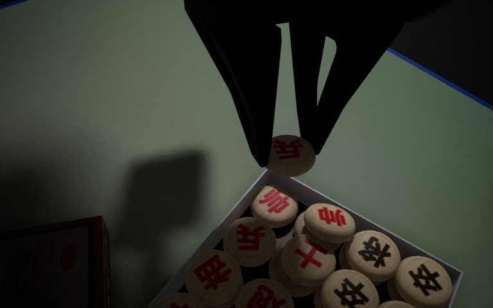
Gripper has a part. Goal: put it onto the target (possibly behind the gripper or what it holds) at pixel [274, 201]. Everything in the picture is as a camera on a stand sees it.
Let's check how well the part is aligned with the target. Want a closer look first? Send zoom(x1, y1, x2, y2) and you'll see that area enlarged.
zoom(220, 130, 340, 250)
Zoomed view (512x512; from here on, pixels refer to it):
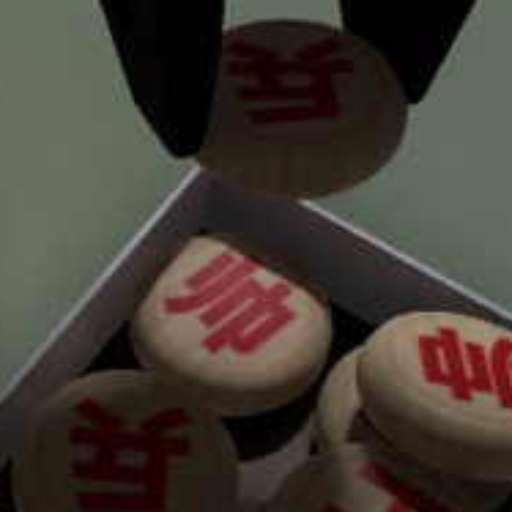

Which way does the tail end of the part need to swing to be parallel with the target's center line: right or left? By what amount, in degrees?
4.9 degrees right

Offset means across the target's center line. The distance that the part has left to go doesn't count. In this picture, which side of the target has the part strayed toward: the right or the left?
It has strayed toward the right.

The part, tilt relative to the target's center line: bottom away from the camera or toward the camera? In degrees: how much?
8.3 degrees toward

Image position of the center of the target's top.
(233,304)

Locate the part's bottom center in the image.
(286,133)

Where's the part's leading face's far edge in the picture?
(300,65)

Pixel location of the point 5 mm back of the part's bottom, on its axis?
(289,100)

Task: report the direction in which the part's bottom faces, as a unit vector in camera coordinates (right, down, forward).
[0.00, 0.76, 0.65]

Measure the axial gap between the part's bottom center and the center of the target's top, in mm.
35

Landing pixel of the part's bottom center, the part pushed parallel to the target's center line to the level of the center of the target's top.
(252,305)

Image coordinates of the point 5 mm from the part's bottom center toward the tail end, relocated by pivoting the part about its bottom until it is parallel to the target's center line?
(292,105)
